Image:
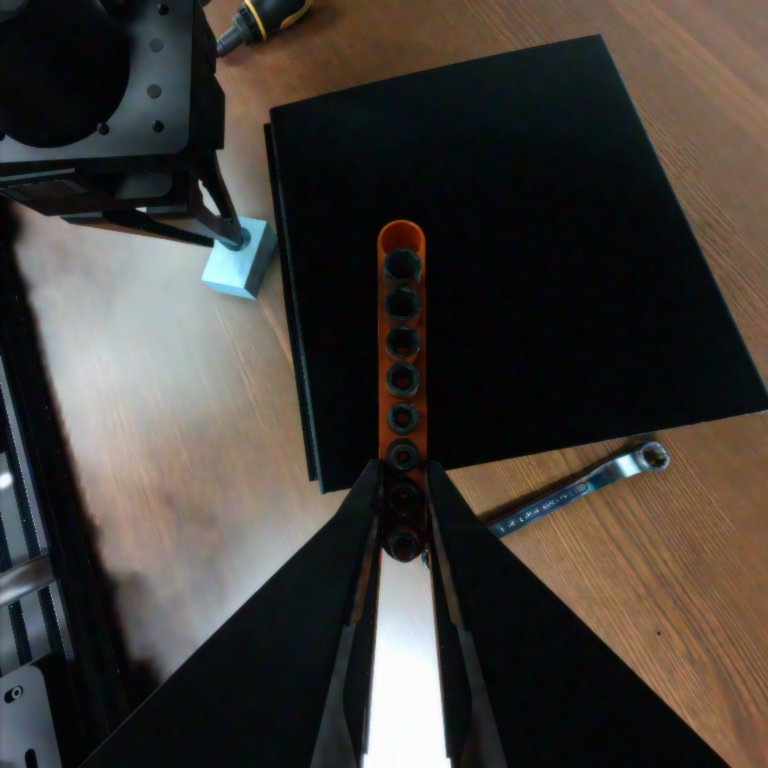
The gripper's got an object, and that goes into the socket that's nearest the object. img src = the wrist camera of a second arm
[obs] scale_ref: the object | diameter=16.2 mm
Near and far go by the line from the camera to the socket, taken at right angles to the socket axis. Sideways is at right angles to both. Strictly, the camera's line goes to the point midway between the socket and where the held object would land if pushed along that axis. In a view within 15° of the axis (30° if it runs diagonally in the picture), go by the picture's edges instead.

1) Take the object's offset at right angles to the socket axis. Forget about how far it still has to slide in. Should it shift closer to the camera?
No
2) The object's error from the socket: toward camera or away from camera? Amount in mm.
Toward camera, 4.0 mm.
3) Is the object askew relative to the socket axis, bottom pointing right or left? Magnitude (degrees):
right, 4 degrees
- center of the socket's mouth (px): (237, 239)
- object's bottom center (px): (234, 241)
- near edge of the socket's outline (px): (245, 248)
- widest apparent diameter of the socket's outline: 28 px
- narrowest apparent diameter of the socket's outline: 23 px
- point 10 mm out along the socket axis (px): (229, 229)
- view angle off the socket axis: 47 degrees
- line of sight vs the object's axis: 43 degrees
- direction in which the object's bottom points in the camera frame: [0.08, 0.09, 0.99]
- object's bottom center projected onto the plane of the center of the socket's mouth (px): (237, 244)
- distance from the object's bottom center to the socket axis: 0.0050 m
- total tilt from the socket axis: 6 degrees
